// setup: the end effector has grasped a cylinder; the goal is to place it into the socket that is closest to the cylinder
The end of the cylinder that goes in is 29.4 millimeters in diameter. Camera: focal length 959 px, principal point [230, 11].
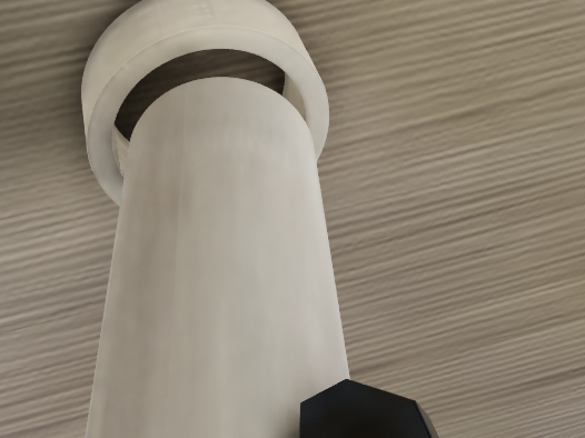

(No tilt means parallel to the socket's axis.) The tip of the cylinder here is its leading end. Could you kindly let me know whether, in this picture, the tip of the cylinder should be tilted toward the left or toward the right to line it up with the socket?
The tip should be tilted toward the left.
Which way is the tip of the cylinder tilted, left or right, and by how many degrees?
Right, 10 degrees
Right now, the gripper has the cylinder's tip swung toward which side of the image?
Right
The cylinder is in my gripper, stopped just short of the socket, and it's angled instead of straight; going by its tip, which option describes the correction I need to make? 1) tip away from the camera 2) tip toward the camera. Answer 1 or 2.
2
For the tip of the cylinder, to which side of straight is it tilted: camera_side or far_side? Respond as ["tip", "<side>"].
["tip", "far_side"]
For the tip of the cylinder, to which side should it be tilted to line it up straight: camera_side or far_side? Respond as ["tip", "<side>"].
["tip", "camera_side"]
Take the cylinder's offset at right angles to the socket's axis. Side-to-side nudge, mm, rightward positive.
-0.7 mm
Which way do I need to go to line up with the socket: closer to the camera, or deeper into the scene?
Deeper into the scene.
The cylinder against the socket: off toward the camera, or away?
toward the camera
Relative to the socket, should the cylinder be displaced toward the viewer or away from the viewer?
Away from the viewer
